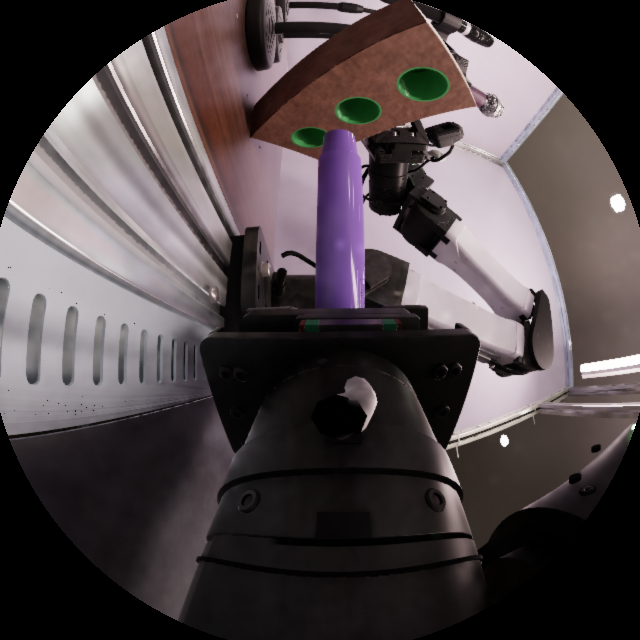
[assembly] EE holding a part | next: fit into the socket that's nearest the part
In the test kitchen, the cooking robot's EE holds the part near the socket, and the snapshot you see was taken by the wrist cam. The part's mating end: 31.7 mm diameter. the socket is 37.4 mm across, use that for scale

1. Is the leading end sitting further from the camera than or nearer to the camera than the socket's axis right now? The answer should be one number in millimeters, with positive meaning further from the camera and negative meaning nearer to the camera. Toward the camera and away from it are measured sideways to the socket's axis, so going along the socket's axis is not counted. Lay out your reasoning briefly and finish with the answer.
Leading end at [339, 137], socket at [358, 111]
Gap along the axis ≈ 37.6 mm
Pushed straight in, it lands at [337, 105]
Its miss has a component of 7.1 px nearer to the camera
Scale that way ≈ 0.7 px/mm
Offset = 7.1 / 0.7 = 10.1 mm
So: -10.1

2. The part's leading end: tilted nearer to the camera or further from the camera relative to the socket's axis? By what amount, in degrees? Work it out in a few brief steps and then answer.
Leading end at [339, 137]
50 mm back along its center line: [340, 191]
If it were straight, that would be at [341, 192]
The difference has a component of 0.6 px nearer to the camera
At about 0.51 px/mm, that's 0.6 / 0.51 = 1.2 mm
Its tail end leans asin(1.2 / 50) = 1° that way, so its leading end points further from the camera
So: further, 1°

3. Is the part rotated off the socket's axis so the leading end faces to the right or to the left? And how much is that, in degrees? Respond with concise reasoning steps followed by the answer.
Leading end at [339, 137]
50 mm back along its center line: [340, 191]
If it were straight, that would be at [341, 192]
The difference has a component of 1.0 px to the left
At about 1.41 px/mm, that's 1.0 / 1.41 = 0.7 mm
Its tail end leans asin(0.7 / 50) = 1° that way, so its leading end points to the right
So: right, 1°

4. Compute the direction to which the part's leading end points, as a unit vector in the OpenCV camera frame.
[0.01, -0.99, -0.16]
